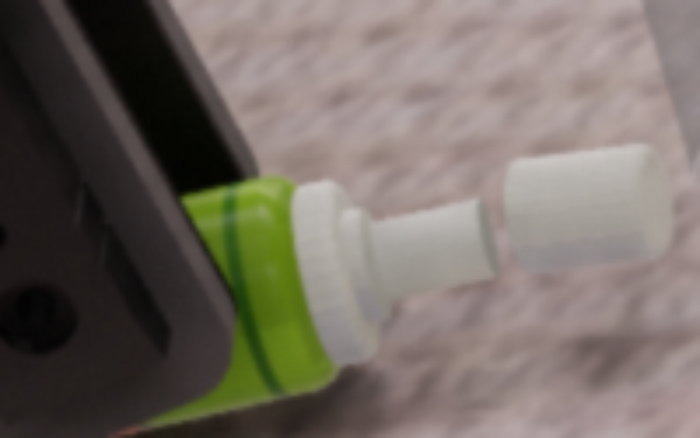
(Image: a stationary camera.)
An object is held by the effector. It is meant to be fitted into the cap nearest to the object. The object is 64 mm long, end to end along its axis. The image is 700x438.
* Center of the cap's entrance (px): (524, 216)
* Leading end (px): (488, 237)
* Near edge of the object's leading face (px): (481, 237)
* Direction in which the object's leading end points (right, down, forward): [0.96, -0.22, -0.15]
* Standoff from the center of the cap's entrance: 2 mm
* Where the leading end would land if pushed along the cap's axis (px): (517, 233)
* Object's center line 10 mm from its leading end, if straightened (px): (371, 252)
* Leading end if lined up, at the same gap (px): (495, 220)

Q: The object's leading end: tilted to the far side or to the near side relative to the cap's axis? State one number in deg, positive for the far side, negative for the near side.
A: 9

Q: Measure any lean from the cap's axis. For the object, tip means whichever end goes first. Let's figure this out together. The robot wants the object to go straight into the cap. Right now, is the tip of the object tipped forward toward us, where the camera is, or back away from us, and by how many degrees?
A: Back away from us, 9 degrees.

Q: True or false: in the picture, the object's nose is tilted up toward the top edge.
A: True

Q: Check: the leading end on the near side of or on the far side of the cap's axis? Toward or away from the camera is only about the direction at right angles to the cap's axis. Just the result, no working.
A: Near side
